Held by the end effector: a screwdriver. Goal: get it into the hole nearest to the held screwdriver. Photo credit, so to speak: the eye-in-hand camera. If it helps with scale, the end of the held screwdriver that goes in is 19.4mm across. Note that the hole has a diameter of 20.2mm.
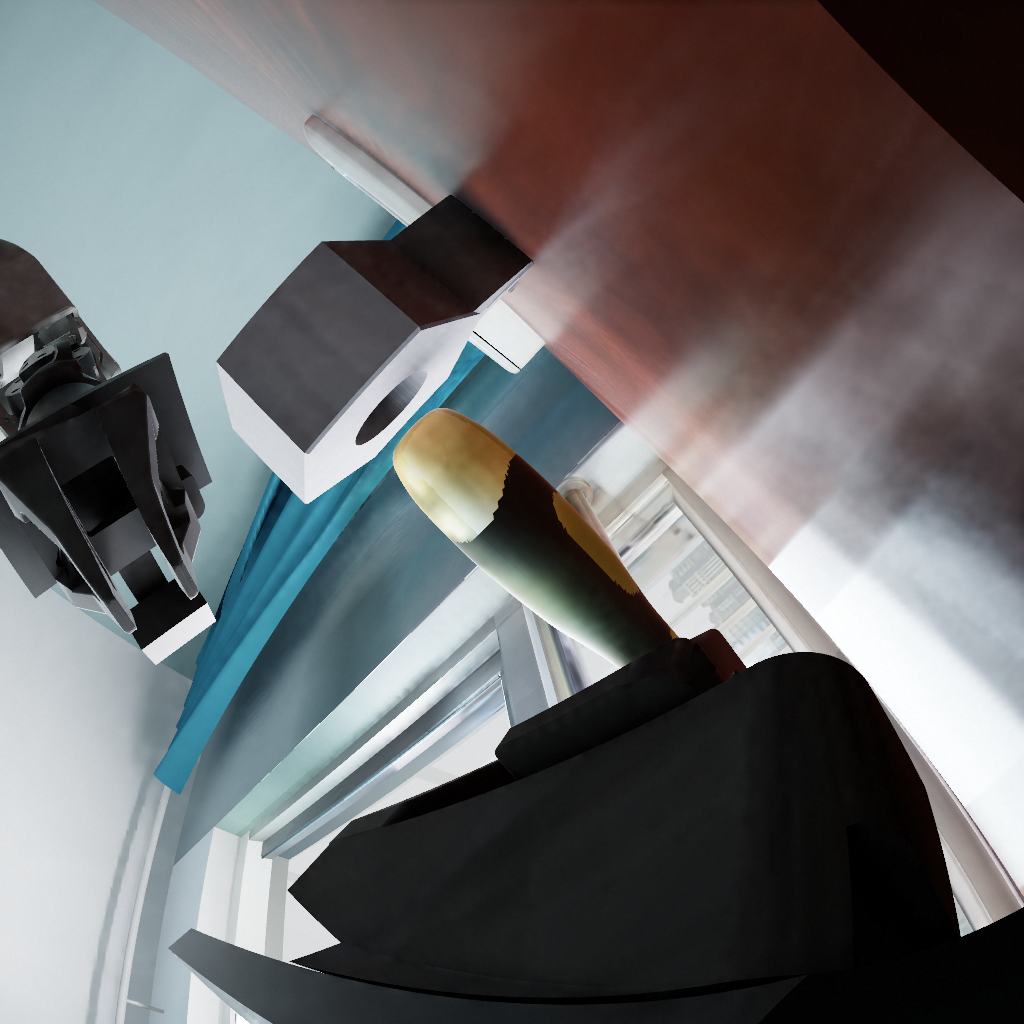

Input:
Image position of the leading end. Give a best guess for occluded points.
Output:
(410, 428)
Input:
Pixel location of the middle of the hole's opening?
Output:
(391, 407)
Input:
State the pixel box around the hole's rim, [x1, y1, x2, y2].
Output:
[355, 368, 427, 445]
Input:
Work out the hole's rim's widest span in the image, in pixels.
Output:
103 px
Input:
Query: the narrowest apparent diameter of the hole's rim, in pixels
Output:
23 px
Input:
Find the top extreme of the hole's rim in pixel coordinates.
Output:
(427, 370)
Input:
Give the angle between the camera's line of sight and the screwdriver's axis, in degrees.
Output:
81 degrees
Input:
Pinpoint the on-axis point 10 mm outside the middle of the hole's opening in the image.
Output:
(428, 441)
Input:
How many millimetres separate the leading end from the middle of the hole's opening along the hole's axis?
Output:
6.3 mm
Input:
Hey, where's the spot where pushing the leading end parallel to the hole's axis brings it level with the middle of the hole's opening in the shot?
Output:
(387, 406)
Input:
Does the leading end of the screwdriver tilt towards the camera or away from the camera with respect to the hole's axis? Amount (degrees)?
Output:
Towards, 1 degree
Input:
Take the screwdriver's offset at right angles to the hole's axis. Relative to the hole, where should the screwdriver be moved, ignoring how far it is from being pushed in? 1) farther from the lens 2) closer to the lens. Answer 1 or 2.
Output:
1
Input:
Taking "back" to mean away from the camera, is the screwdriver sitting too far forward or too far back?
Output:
too far forward
